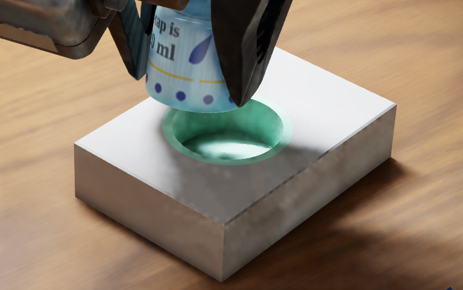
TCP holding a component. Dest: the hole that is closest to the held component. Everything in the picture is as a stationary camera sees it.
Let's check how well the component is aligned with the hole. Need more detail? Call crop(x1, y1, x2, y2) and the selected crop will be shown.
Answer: crop(40, 0, 310, 270)
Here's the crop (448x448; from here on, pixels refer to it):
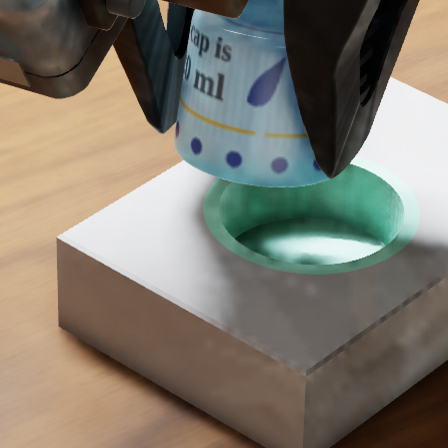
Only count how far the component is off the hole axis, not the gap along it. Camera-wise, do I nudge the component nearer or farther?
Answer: nearer
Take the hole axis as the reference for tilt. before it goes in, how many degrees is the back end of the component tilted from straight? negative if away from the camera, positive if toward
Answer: -13°
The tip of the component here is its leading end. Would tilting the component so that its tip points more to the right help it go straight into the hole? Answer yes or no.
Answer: yes
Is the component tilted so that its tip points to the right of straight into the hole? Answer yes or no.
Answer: no
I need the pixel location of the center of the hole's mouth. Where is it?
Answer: [311, 209]
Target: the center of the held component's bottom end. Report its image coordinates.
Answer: [259, 157]
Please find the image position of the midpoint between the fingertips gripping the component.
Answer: [264, 138]
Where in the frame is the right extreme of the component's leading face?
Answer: [344, 166]
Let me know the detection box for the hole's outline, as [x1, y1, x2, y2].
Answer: [218, 157, 403, 264]
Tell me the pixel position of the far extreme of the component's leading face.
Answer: [259, 126]
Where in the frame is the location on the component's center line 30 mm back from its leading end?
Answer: [276, 13]
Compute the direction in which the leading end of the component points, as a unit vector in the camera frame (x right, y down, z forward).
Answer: [-0.12, 0.91, 0.39]
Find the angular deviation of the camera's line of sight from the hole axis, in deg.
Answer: 55°
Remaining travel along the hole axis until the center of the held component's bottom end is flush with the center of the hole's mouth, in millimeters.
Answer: 11.2 mm
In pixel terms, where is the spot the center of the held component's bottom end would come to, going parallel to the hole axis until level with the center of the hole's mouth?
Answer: [257, 203]
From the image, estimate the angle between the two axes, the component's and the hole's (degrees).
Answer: 13°
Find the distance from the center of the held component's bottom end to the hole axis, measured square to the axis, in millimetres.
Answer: 10.9 mm
